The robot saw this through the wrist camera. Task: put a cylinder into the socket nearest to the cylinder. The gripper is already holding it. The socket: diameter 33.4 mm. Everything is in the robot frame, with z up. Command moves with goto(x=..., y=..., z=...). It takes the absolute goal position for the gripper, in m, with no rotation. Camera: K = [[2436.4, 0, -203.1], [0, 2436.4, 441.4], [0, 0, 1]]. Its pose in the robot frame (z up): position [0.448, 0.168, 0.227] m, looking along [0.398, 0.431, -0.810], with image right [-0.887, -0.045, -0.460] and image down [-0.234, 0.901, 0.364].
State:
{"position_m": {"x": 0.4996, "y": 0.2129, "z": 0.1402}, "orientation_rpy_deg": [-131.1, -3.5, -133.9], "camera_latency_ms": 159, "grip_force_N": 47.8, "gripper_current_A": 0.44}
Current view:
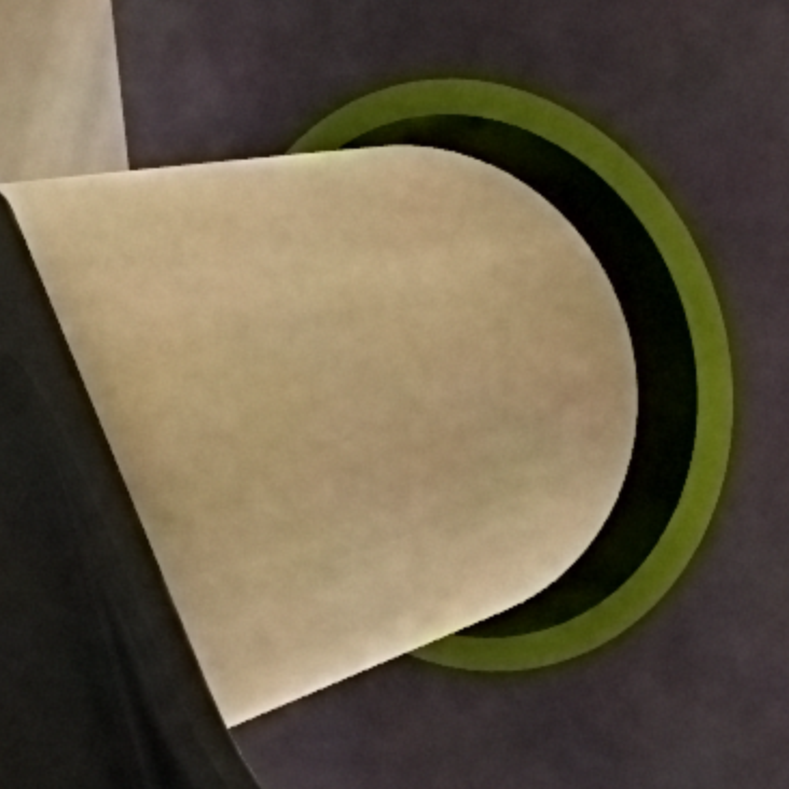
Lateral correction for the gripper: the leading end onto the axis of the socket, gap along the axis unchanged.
goto(x=0.4993, y=0.2130, z=0.1403)

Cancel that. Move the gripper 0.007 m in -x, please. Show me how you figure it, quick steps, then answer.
Now at {"x": 0.4996, "y": 0.2129, "z": 0.1402}
Move by {"x": -0.0070, "y": 0.0000, "z": 0.0000}
x: 0.4996 - 0.0070 = 0.4926
y: 0.2129 + 0.0000 = 0.2129
z: 0.1402 + 0.0000 = 0.1402
So: goto(x=0.4926, y=0.2129, z=0.1402)
